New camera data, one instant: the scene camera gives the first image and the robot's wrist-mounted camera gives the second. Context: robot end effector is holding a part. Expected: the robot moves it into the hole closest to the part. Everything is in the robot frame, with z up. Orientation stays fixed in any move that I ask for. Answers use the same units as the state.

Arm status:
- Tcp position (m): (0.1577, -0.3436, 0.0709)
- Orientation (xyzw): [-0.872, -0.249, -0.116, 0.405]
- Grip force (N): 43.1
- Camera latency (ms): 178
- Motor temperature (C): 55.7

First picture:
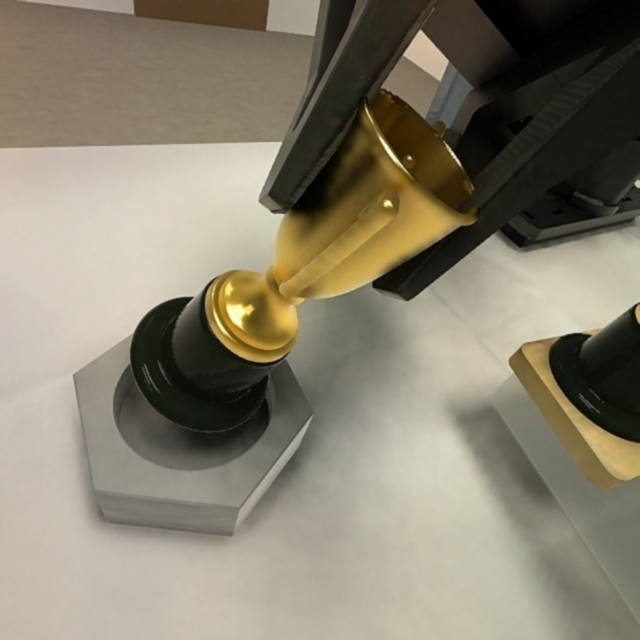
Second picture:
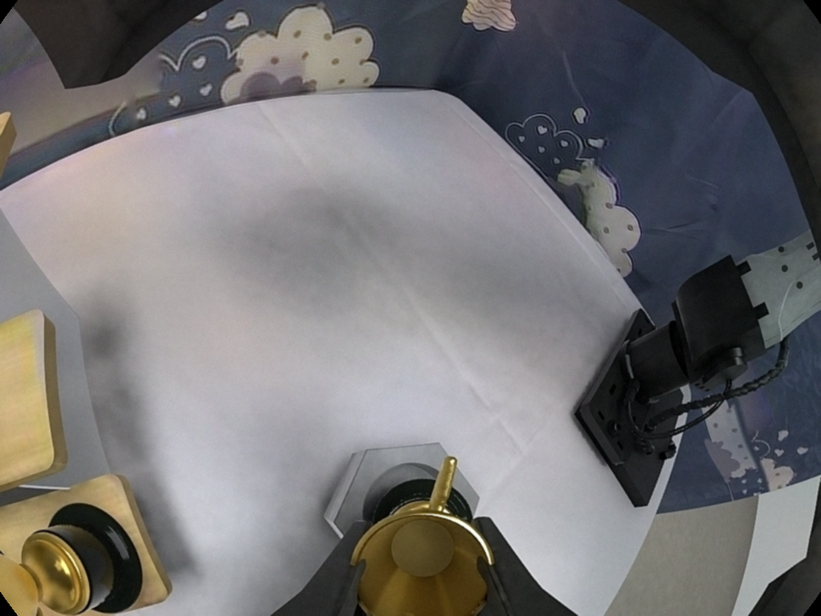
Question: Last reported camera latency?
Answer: 178 ms

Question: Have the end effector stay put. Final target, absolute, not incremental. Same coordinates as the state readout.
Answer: (0.1577, -0.3436, 0.0709)
